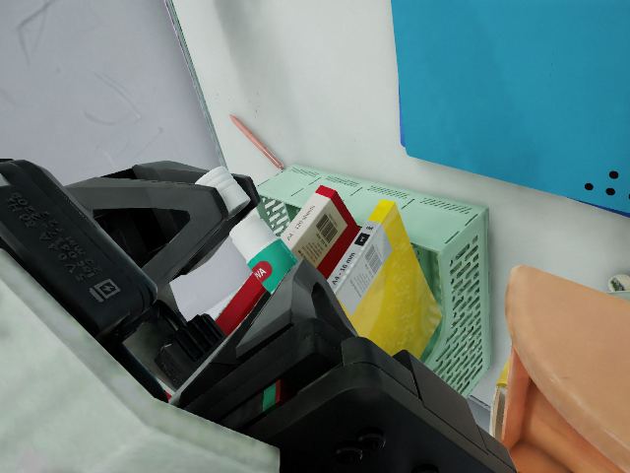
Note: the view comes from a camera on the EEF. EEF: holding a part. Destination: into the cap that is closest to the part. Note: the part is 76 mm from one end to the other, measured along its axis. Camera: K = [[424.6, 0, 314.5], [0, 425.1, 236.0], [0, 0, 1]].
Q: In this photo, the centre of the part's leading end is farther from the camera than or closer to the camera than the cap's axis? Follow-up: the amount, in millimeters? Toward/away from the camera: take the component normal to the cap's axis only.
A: Can't tell exactly from this view: somewhere between 10 mm closer and 4 mm farther. I'd look again from closer, or from another side.

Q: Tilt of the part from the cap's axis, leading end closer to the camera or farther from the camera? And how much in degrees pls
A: 5° farther

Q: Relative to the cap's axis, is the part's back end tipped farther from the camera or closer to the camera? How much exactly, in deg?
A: 5° closer

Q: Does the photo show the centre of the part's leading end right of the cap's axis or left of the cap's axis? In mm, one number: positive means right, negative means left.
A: 0

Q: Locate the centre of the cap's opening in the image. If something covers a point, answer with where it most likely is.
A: (233, 212)

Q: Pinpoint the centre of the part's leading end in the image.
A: (242, 223)

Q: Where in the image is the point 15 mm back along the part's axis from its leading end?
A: (262, 249)

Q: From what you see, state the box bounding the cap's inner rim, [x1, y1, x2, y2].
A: [218, 200, 249, 223]

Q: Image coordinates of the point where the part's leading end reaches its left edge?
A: (228, 234)

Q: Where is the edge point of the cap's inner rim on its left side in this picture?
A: (218, 223)

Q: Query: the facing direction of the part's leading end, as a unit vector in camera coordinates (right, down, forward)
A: [-0.62, -0.78, 0.07]

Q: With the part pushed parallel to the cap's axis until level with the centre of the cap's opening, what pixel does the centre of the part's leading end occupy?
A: (232, 211)

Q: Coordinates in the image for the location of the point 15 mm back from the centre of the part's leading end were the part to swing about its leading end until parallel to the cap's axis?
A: (262, 249)
